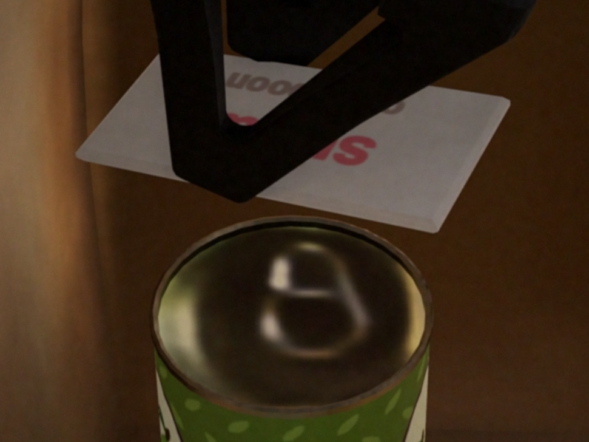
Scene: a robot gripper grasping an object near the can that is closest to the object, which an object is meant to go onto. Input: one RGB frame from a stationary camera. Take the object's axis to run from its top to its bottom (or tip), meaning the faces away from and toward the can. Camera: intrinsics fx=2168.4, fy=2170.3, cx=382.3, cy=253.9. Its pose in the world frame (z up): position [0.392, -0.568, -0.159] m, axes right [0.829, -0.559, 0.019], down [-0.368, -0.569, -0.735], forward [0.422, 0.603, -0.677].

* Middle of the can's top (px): (291, 308)
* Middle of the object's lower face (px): (292, 139)
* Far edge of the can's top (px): (290, 213)
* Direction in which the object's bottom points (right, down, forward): [0.09, 0.80, 0.59]
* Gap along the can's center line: 43.8 mm
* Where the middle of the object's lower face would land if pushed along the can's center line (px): (294, 308)

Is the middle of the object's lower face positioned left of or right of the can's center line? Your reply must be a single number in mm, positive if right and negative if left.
0.5

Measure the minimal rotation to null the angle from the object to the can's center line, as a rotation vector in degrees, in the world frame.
[9, 2, 0]

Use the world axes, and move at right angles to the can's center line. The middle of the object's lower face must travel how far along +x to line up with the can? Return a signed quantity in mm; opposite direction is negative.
-0.5

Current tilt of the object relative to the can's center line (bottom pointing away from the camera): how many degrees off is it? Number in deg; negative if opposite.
-6

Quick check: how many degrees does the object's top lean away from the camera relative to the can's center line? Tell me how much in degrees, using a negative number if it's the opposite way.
6

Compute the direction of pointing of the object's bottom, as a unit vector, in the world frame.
[0.03, -0.15, -0.99]

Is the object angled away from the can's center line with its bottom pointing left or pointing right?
Right

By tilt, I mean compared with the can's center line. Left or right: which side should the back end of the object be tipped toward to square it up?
Right

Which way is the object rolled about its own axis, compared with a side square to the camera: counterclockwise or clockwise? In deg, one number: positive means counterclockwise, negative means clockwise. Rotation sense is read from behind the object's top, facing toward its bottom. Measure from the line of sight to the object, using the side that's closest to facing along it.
-30
